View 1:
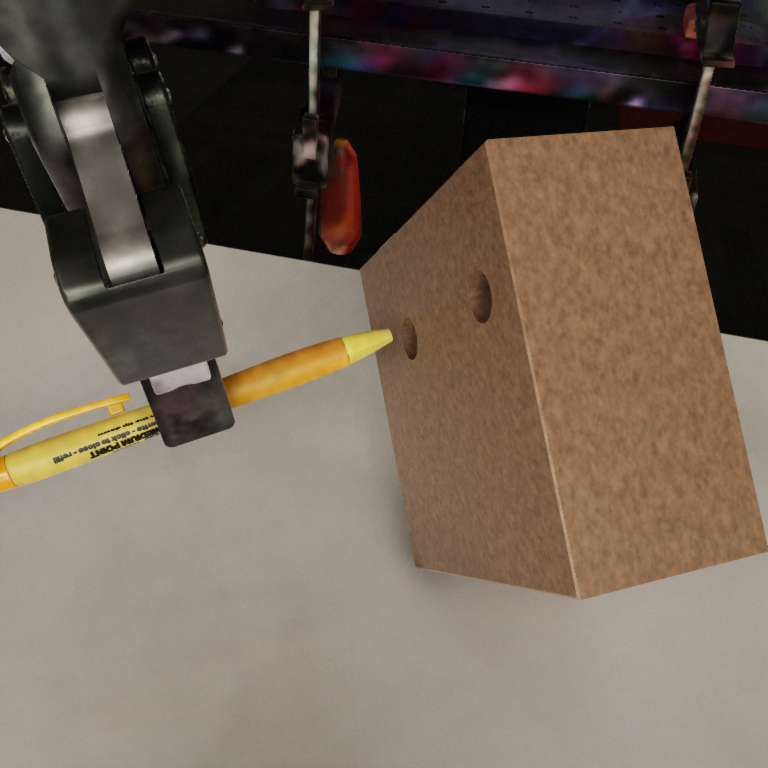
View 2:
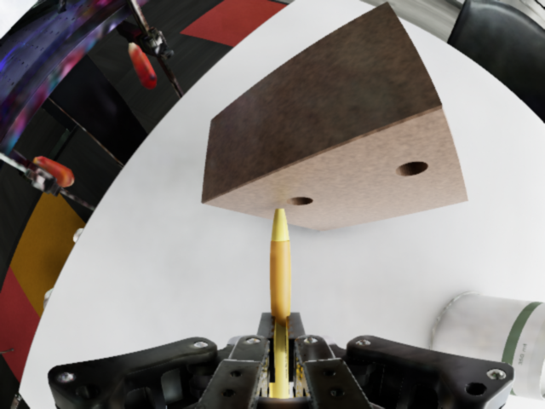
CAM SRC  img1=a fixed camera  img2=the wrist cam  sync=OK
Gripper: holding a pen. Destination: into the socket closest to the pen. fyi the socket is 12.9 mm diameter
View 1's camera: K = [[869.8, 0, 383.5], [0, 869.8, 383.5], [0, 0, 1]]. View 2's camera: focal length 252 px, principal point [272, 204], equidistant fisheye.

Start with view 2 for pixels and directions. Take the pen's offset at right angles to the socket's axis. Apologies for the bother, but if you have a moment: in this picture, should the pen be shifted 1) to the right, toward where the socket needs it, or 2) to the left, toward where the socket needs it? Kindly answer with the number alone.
1
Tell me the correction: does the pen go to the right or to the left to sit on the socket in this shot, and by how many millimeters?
To the right, 10 millimeters
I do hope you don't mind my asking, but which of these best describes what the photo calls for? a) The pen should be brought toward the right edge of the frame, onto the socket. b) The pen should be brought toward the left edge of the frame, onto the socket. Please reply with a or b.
a
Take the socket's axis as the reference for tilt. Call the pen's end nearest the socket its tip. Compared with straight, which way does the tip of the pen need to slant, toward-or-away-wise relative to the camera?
Away from the camera
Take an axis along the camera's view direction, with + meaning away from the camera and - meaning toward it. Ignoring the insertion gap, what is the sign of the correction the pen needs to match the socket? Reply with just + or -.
-
